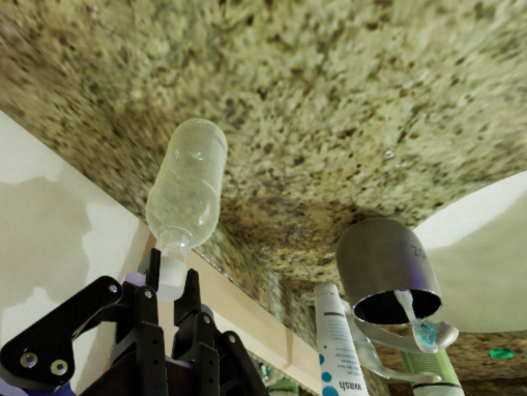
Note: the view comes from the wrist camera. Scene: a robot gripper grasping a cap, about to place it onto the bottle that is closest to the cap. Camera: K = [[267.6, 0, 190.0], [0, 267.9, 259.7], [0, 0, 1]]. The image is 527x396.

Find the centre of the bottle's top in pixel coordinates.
(171, 257)

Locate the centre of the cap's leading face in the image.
(167, 268)

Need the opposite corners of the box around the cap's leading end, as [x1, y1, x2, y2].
[148, 255, 187, 280]

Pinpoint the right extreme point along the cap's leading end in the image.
(187, 273)

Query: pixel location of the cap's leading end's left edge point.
(148, 264)

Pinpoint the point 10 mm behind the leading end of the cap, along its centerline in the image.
(165, 280)

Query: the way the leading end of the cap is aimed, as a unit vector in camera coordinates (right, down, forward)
[0.13, -0.77, 0.62]

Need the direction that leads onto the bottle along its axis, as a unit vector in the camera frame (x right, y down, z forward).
[0.15, -0.78, 0.61]

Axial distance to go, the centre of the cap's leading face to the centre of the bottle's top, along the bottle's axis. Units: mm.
8 mm

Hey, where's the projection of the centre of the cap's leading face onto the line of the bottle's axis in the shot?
(169, 266)

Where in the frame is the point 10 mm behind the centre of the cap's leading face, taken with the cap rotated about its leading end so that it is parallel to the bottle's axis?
(164, 280)

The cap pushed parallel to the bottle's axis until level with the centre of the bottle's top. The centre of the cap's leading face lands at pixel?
(170, 260)

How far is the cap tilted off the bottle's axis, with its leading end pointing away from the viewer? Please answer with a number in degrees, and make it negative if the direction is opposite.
+1

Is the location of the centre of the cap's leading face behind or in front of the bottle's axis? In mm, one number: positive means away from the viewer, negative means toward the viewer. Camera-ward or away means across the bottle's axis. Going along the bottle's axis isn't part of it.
+3

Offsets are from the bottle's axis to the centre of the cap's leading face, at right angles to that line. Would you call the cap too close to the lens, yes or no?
No
